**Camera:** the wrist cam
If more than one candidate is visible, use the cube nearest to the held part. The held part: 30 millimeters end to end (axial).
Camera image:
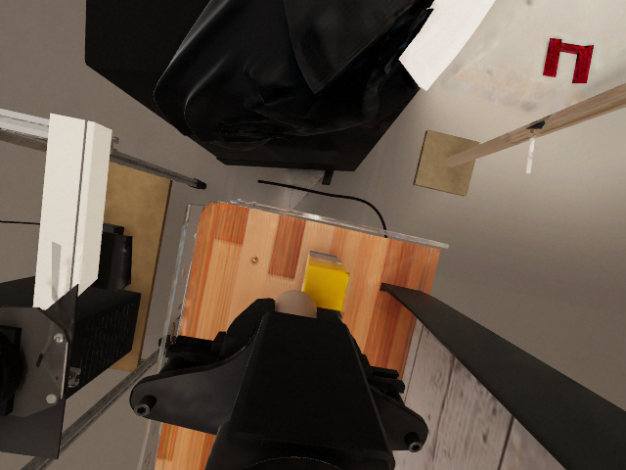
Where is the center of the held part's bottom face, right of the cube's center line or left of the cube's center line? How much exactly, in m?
Left, 0.0221 m
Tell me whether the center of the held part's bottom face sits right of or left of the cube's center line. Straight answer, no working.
Left
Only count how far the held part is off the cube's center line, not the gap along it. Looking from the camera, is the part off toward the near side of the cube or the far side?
Far side
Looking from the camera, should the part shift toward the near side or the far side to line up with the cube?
Near side
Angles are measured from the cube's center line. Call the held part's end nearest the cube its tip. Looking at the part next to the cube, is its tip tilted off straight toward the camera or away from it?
Its tip is tilted off toward the camera.
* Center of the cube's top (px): x=325, y=288
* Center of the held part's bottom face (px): x=294, y=309
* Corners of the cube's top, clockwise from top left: x=308, y=264, x=350, y=272, x=342, y=312, x=300, y=304
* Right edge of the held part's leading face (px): x=316, y=308
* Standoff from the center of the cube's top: 0.0097 m
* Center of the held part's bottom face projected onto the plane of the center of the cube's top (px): x=294, y=304
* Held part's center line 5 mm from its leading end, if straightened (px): x=293, y=312
